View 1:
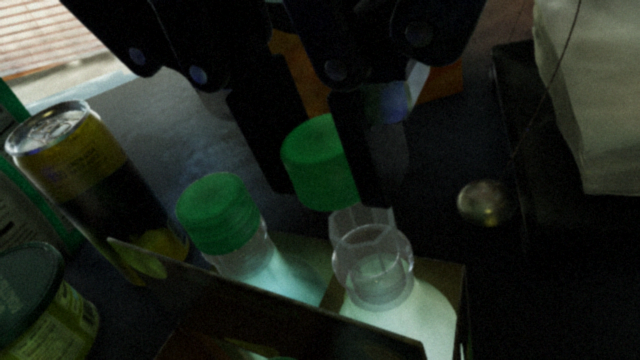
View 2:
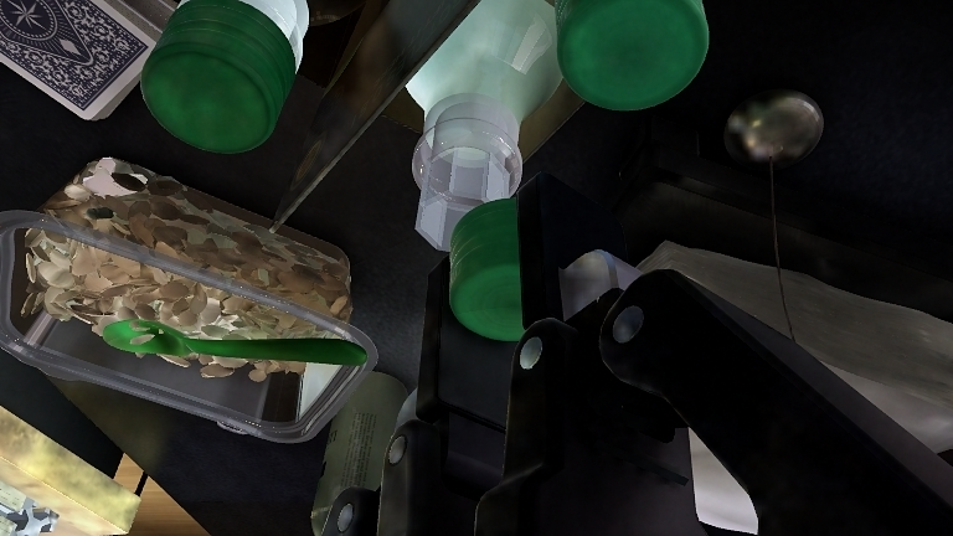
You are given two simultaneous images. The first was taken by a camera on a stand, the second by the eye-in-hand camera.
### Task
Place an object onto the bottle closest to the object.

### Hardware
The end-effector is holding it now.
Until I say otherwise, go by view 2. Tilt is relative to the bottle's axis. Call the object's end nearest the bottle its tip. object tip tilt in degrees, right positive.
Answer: -3
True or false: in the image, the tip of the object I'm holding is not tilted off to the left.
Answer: False
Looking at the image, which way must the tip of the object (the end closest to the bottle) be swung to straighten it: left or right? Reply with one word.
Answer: right
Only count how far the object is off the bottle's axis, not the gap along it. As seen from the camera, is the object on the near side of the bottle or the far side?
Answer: near
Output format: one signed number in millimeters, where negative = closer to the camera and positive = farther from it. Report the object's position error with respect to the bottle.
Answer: -2.9
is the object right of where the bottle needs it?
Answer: yes
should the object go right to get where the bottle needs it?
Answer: no
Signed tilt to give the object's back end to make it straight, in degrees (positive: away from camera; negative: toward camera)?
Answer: +2°
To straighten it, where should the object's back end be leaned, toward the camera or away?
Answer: It should be leaned away from the camera.
